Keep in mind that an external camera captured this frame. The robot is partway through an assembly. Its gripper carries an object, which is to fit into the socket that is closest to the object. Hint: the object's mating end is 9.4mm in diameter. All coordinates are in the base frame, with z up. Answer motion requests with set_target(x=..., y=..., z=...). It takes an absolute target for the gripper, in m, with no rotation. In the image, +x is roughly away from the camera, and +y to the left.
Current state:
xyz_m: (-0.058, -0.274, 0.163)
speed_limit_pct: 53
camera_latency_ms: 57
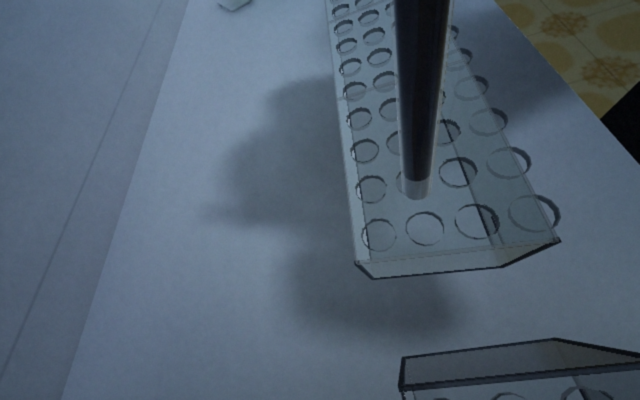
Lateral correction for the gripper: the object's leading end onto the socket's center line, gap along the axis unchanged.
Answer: set_target(x=-0.053, y=-0.273, z=0.163)
